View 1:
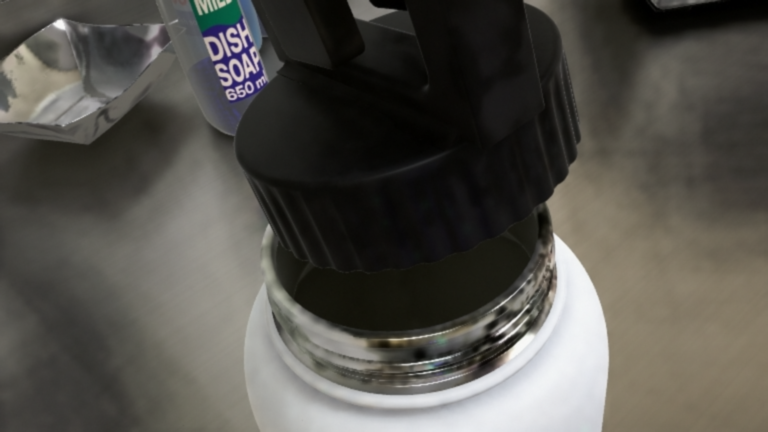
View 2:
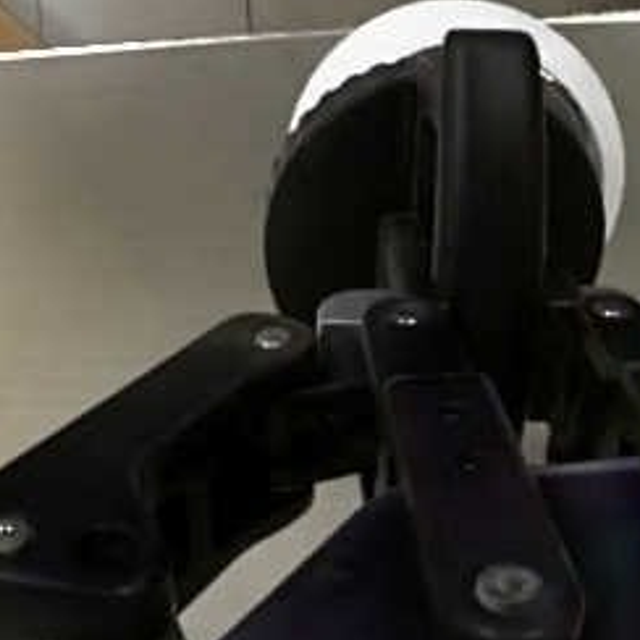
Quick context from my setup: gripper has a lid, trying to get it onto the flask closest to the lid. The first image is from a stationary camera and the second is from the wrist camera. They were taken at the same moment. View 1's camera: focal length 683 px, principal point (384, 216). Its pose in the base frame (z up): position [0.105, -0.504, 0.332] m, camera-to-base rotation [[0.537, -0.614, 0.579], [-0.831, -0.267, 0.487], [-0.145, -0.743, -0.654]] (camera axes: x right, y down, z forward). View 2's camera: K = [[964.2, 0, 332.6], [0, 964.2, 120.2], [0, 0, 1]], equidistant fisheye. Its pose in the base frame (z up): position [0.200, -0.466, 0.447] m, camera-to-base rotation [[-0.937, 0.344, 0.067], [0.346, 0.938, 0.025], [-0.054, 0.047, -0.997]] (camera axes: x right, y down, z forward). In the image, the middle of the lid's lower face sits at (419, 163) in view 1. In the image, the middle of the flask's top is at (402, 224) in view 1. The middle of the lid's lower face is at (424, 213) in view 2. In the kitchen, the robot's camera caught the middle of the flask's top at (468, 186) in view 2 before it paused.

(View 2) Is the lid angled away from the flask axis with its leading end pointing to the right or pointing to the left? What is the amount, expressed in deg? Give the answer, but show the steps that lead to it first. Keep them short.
Leading end at (424, 213)
50 mm back along its center line: (473, 303)
If it were straight, that would be at (436, 257)
The difference has a component of 38.8 px to the right
At about 6.03 px/mm, that's 38.8 / 6.03 = 6.4 mm
Its tail end leans asin(6.4 / 50) = 7° that way, so its leading end points to the left
Answer: Left, 7°
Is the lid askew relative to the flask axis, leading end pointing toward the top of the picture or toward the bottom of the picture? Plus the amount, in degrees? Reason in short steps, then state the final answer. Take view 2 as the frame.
Leading end at (424, 213)
50 mm back along its center line: (473, 303)
If it were straight, that would be at (436, 257)
The difference has a component of 47.2 px toward the bottom of the picture
At about 5.9 px/mm, that's 47.2 / 5.9 = 8.0 mm
Its tail end leans asin(8.0 / 50) = 9° that way, so its leading end points toward the top of the picture
Answer: Up, 9°
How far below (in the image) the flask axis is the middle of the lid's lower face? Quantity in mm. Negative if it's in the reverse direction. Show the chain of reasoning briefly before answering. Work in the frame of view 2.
Leading end at (424, 213), flask at (468, 186)
Gap along the axis ≈ 8.2 mm
Pushed straight on, it lands at (422, 208)
Its miss has a component of 21.8 px toward the bottom of the picture
Scale that way ≈ 4.44 px/mm
Offset = 21.8 / 4.44 = 4.9 mm
Answer: 4.9
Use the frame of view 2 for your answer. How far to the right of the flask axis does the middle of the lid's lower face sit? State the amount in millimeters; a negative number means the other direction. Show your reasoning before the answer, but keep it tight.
Leading end at (424, 213), flask at (468, 186)
Gap along the axis ≈ 8.2 mm
Pushed straight on, it lands at (422, 208)
Its miss has a component of 45.0 px to the left
Scale that way ≈ 4.46 px/mm
Offset = 45.0 / 4.46 = 10.1 mm
Answer: -10.1
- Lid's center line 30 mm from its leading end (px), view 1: (371, 41)
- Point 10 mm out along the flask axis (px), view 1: (395, 188)
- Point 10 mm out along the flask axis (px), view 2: (472, 192)
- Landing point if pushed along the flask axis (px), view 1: (423, 192)
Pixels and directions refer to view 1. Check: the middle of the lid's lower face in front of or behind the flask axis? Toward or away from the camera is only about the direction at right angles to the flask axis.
Behind
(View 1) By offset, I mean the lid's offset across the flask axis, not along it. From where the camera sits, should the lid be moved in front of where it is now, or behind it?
in front
